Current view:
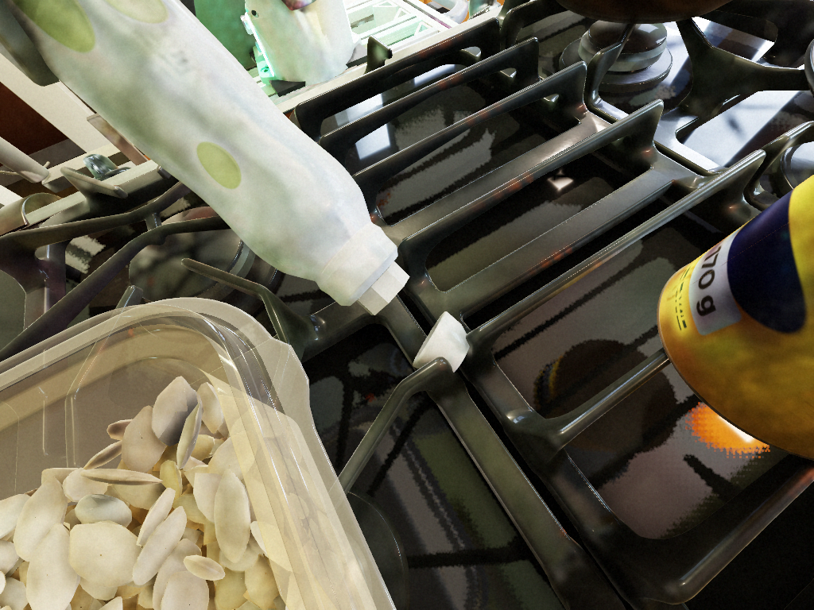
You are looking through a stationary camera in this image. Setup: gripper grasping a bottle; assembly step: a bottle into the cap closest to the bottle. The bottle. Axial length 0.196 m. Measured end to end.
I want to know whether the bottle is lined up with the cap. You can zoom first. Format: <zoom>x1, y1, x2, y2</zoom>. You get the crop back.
<zoom>220, 150, 500, 430</zoom>
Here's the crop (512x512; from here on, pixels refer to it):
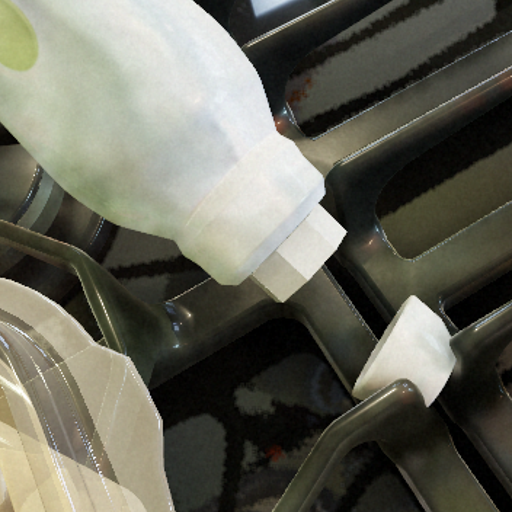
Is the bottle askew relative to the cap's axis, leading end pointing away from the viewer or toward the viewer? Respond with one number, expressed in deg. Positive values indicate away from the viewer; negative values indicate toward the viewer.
15
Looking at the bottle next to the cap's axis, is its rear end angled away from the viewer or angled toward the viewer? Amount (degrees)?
Toward, 15 degrees
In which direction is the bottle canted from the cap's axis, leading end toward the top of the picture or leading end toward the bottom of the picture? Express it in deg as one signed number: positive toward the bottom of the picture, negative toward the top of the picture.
12
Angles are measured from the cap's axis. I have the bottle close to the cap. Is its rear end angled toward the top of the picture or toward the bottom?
Top
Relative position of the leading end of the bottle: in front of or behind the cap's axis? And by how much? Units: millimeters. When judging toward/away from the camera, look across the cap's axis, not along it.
Unclear from this view: somewhere between 30.0 mm in front and 5.0 mm in front. I'd look again from closer, or from another side.
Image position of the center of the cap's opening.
(380, 343)
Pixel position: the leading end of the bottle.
(311, 267)
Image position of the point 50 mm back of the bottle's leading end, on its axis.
(161, 125)
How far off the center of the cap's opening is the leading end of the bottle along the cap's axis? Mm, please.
26.2 mm
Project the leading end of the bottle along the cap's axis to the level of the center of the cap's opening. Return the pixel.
(397, 320)
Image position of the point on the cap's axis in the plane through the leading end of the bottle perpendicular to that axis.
(299, 294)
